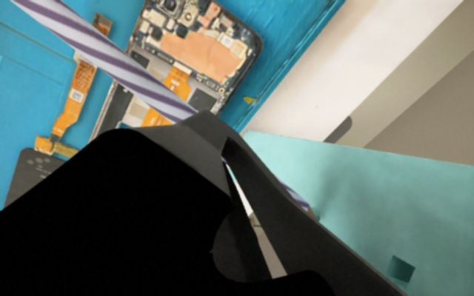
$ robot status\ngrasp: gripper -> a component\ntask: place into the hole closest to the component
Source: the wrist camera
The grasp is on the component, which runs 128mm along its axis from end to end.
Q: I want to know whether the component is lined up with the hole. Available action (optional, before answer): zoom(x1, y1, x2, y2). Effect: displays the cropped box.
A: zoom(270, 150, 370, 250)
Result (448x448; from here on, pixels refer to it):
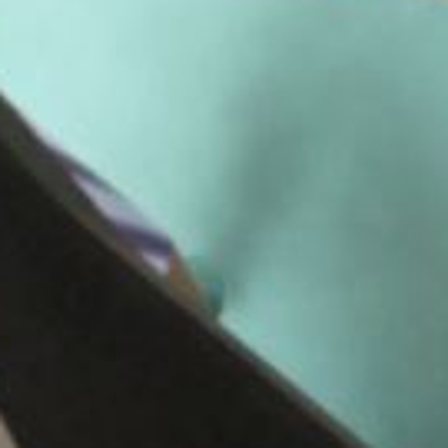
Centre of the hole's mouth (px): [186, 300]
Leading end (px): [195, 311]
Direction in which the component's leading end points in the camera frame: [0.72, 0.59, 0.37]
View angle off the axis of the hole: 46 degrees
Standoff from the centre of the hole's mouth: 2.9 mm
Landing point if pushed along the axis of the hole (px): [218, 320]

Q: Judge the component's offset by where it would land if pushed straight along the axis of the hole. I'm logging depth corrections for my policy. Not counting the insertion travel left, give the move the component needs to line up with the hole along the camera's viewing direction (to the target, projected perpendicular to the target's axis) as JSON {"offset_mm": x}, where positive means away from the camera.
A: {"offset_mm": 4.4}

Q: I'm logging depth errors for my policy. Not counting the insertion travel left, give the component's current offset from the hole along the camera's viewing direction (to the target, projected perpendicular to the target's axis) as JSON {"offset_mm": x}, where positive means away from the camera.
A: {"offset_mm": -4.4}

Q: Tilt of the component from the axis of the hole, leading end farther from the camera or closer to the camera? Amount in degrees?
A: 2 degrees farther

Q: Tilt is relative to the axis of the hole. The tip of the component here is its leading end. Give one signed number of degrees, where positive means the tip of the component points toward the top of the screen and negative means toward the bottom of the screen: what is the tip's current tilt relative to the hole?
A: -12

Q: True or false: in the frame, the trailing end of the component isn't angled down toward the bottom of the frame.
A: True
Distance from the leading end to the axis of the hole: 4.5 mm
